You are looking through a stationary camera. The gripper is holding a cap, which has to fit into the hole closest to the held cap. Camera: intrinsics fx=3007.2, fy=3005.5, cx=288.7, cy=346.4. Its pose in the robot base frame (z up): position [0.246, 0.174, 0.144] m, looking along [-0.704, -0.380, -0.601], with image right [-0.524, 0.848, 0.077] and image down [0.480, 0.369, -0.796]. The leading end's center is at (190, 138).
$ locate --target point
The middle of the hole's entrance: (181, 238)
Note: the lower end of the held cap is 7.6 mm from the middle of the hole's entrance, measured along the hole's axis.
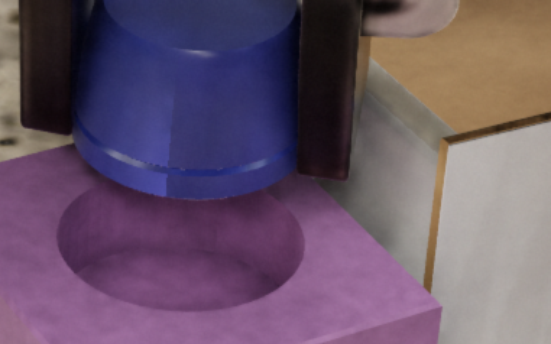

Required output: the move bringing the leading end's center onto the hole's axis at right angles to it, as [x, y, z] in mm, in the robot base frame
[10.9, 6.2, 0.0]
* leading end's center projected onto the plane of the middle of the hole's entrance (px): (186, 185)
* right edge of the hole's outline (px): (305, 247)
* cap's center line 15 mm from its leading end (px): (196, 42)
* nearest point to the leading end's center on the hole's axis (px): (184, 190)

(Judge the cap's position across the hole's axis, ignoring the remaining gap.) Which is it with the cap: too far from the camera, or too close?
Too far from the camera, 12.6 mm.
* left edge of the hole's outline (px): (56, 229)
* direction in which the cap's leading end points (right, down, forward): [-0.07, 0.79, 0.61]

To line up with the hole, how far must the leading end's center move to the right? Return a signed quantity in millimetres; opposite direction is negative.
-0.3

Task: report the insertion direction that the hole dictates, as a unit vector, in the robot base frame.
[0.00, 0.00, -1.00]
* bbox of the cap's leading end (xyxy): [72, 75, 308, 205]
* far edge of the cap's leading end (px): (194, 74)
